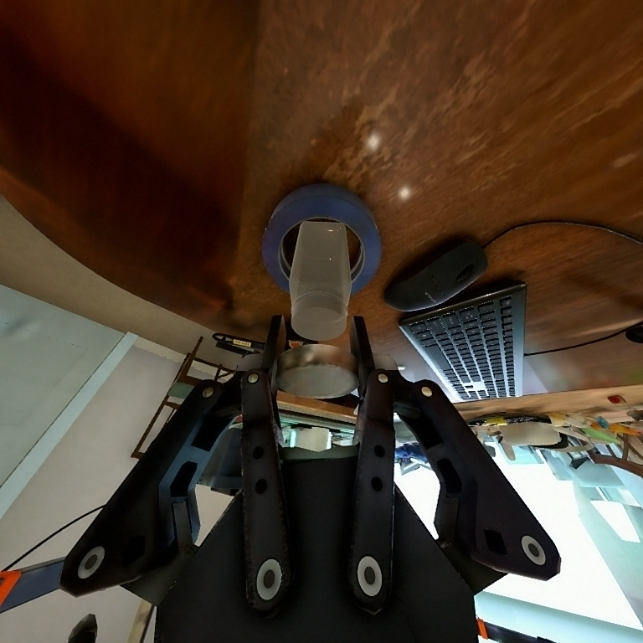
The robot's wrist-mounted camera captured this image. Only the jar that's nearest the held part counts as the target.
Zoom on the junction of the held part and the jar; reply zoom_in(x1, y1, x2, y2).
zoom_in(260, 280, 380, 400)
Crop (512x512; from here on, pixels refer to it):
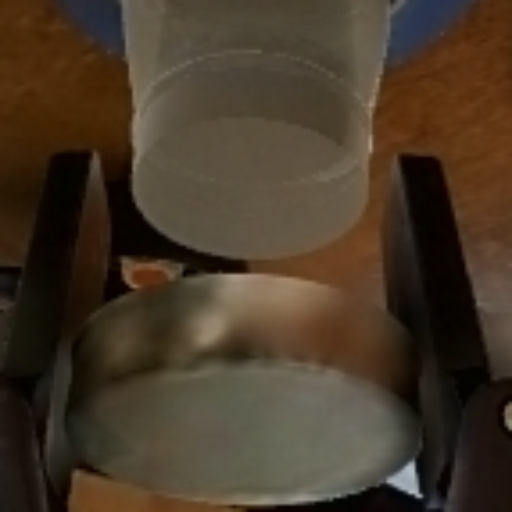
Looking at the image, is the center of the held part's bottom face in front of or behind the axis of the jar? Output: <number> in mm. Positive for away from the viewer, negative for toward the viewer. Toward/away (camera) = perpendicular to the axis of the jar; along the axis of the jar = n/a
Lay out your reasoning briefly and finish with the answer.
Leading end at (246, 367), jar at (249, 198)
Gap along the axis ≈ 28.4 mm
Pushed straight on, it lands at (252, 196)
Its miss has a component of 1.5 px toward the viewer
Scale that way ≈ 3.87 px/mm
Offset = 1.5 / 3.87 = 0.4 mm
Final answer: -0.4
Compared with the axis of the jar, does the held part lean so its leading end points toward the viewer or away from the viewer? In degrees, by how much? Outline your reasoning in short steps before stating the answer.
Leading end at (246, 367)
10 mm back along its center line: (243, 441)
If it were straight, that would be at (243, 442)
The difference has a component of 1.4 px toward the viewer
At about 2.88 px/mm, that's 1.4 / 2.88 = 0.5 mm
Its tail end leans asin(0.5 / 10) = 3° that way, so its leading end points away from the viewer
Final answer: away, 3°
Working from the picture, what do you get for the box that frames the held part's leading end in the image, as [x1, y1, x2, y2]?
[72, 269, 419, 438]
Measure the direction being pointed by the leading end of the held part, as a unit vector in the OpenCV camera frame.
[0.02, -0.75, 0.66]
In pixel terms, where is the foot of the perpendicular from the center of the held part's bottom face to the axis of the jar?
(242, 368)
